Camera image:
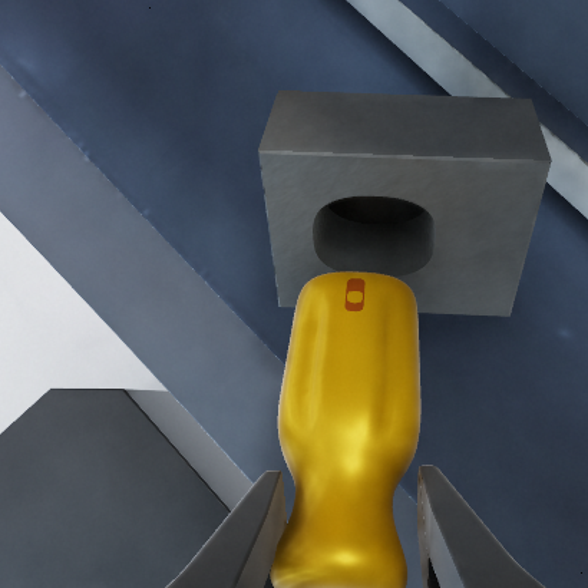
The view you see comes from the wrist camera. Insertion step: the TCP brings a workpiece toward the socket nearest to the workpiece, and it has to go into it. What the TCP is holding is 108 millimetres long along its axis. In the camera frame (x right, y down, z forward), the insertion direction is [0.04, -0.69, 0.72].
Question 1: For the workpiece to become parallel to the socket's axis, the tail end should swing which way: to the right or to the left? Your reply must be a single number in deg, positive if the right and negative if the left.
-0.3

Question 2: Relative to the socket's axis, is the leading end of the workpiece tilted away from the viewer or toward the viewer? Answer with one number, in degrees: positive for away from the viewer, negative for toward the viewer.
-3.3

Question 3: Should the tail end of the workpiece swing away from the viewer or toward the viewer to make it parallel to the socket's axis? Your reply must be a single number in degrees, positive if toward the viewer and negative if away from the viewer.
3.3

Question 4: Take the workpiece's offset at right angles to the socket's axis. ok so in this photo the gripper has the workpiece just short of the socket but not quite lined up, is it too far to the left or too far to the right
too far to the left

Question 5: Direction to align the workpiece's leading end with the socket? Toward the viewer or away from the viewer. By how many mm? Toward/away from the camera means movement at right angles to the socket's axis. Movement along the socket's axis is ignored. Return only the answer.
toward, 9.4 mm

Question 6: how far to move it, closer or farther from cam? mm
closer, 9.4 mm

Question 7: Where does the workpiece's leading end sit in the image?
(358,298)

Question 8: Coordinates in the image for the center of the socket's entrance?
(374,239)

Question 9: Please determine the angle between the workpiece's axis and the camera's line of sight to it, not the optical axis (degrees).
49.1°

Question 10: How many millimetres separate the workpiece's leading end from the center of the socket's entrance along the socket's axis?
10.2 mm

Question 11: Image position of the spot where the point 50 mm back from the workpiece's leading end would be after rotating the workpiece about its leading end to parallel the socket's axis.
(341,511)

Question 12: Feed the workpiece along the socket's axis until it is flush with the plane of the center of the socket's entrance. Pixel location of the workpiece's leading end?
(360,268)

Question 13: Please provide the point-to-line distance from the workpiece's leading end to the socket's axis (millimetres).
9.7 mm
